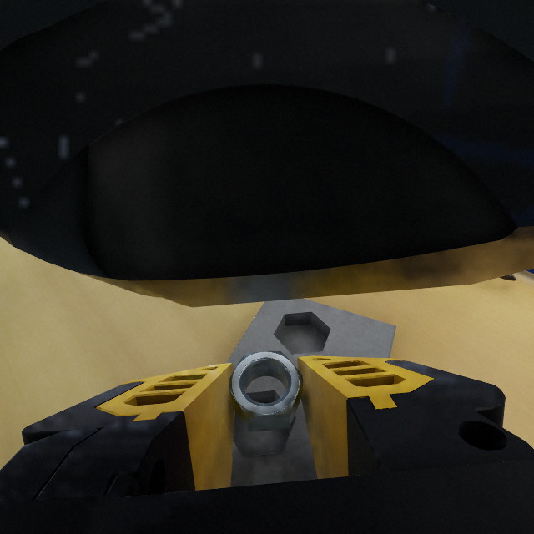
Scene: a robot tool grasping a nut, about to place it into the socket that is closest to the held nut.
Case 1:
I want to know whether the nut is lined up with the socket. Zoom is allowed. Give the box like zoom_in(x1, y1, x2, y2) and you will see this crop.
zoom_in(200, 350, 350, 500)
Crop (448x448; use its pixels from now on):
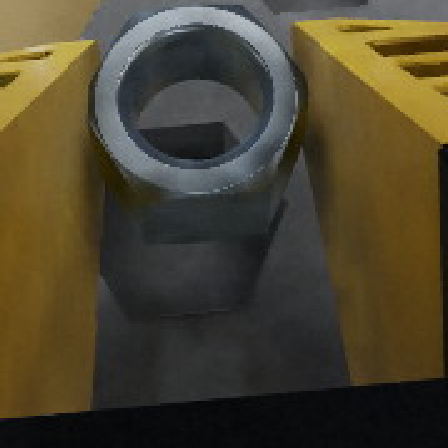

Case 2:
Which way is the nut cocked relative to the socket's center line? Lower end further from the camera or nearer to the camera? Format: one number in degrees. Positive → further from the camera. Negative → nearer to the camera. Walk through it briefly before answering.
If it were straight, the nut would be seen about 28° from end-on
It's seen about 27° from end-on
Its back end leans 28 - 27 = 1° nearer to the camera, so its lower end points further from the camera
Final answer: +1
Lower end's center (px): [197, 143]
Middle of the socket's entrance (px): [179, 213]
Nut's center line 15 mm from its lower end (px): [194, 75]
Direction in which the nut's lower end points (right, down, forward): [0.02, 0.74, 0.67]
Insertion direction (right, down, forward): [0.04, 0.76, 0.65]
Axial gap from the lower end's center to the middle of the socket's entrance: 17.5 mm
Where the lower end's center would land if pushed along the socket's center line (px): [203, 213]
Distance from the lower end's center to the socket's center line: 3.0 mm
